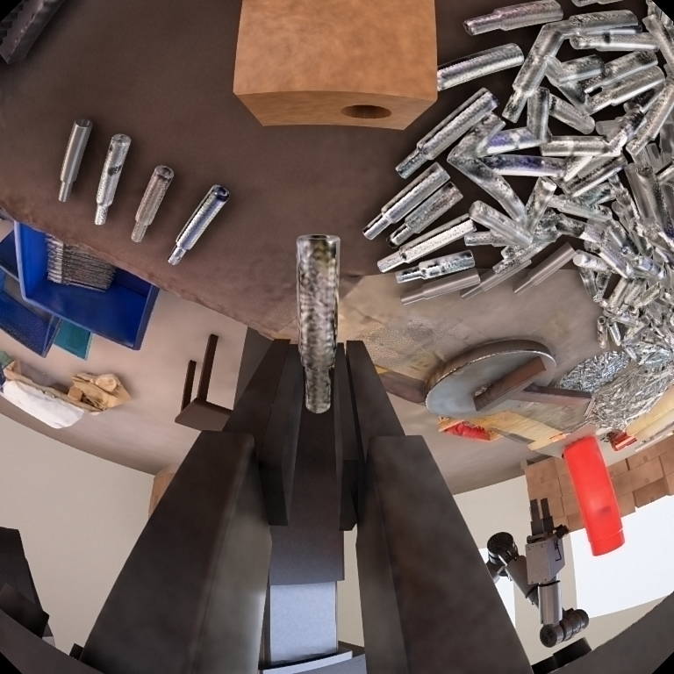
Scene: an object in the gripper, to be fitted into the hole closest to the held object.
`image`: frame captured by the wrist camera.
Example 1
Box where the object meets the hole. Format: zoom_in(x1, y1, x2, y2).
zoom_in(180, 80, 550, 450)
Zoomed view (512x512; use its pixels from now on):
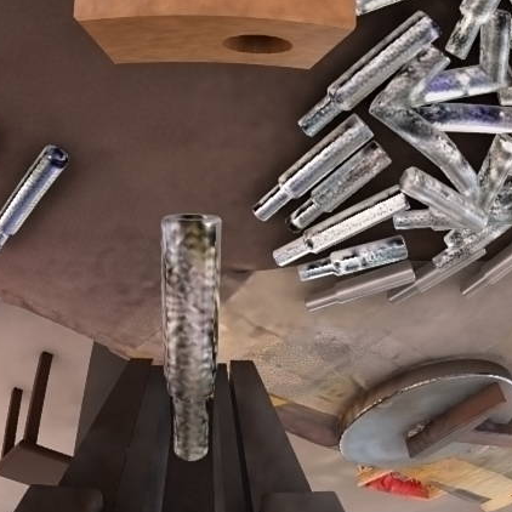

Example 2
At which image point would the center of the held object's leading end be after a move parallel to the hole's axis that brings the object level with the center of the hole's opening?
(195, 47)

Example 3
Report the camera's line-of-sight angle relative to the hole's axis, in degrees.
73

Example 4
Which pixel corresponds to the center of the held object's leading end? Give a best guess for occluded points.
(191, 216)

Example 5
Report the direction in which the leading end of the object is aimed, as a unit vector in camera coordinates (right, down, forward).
[0.02, -0.91, -0.42]

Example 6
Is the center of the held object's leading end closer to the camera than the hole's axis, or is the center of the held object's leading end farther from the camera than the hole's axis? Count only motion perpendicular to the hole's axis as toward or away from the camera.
Farther

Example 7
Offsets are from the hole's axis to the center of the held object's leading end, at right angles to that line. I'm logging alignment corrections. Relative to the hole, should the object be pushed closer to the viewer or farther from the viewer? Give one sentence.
It should be pushed closer to the viewer.

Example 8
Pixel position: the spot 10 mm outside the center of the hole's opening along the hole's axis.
(255, 111)

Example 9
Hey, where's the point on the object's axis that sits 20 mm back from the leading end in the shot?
(190, 341)

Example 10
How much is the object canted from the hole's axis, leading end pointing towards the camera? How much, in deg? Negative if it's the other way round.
1

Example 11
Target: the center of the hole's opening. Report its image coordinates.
(257, 44)

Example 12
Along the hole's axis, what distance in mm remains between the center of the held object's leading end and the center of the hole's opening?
25.6 mm

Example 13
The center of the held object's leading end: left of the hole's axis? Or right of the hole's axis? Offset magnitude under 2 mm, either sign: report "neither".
Left

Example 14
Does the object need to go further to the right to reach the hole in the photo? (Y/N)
Y

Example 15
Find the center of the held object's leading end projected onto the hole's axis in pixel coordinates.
(251, 220)
